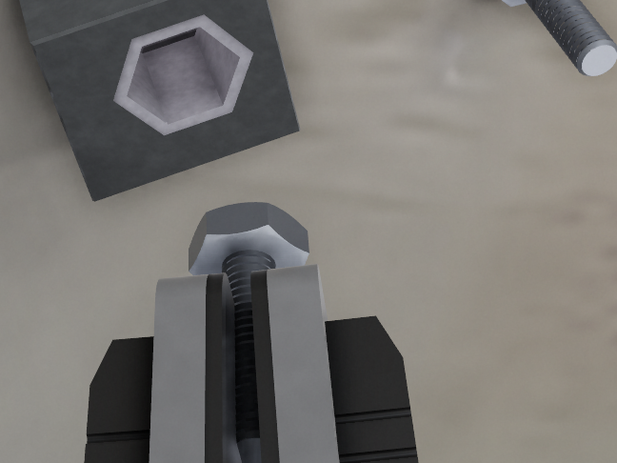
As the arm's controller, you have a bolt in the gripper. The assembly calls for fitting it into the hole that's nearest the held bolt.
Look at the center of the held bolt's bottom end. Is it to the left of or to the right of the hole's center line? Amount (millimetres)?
right, 0.3 mm
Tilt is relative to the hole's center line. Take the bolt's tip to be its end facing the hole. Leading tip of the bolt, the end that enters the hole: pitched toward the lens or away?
Toward the lens
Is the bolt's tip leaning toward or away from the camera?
It's leaning toward the camera.
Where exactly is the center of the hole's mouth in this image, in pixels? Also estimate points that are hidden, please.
[183, 76]
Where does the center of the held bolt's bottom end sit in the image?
[247, 236]
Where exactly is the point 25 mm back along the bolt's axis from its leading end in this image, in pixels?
[255, 437]
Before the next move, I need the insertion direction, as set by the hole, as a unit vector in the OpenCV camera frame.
[-0.23, -0.58, 0.78]
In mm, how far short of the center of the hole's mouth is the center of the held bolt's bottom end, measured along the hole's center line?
30.2 mm
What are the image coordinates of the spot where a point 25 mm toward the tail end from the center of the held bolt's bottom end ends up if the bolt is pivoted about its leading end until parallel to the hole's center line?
[315, 411]
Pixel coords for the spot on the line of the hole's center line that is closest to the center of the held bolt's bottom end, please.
[245, 238]
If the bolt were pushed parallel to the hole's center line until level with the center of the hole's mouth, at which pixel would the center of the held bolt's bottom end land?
[184, 74]
